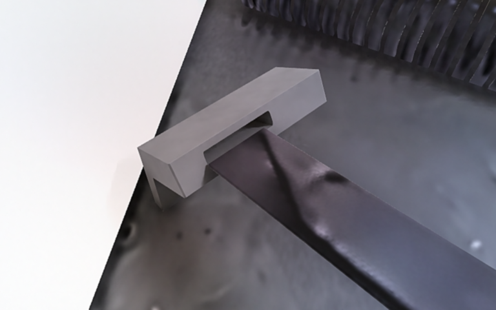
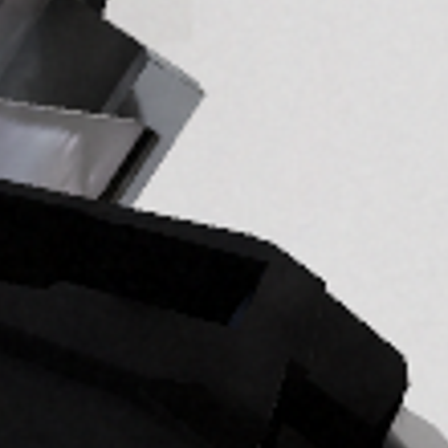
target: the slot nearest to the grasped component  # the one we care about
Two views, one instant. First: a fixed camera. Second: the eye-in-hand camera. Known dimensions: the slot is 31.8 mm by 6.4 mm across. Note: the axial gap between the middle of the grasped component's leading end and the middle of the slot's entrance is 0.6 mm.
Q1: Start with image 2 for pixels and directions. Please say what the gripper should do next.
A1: Swing the grasped component's back end 17° right and 9° toward the bottom of the picture, pivoting on its leading end. Move the grasped component 3.3 mm toward the bottom of the picture. Then push it straight in.
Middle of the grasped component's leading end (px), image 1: (237, 146)
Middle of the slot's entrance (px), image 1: (240, 137)
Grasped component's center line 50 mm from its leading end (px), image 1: (349, 223)
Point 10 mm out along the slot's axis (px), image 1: (256, 142)
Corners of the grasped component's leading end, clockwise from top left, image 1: (208, 163), (262, 127), (263, 130), (209, 166)
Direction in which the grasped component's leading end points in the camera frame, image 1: [-0.67, -0.47, 0.58]
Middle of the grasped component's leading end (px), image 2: (108, 175)
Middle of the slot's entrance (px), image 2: (109, 189)
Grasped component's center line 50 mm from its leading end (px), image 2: (40, 173)
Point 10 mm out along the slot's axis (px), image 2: (110, 198)
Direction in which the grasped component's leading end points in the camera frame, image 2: [0.33, 0.01, 0.94]
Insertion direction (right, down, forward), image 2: [0.05, -0.16, 0.99]
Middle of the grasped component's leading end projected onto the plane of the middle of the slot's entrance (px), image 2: (108, 174)
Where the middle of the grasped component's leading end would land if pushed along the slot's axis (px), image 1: (236, 145)
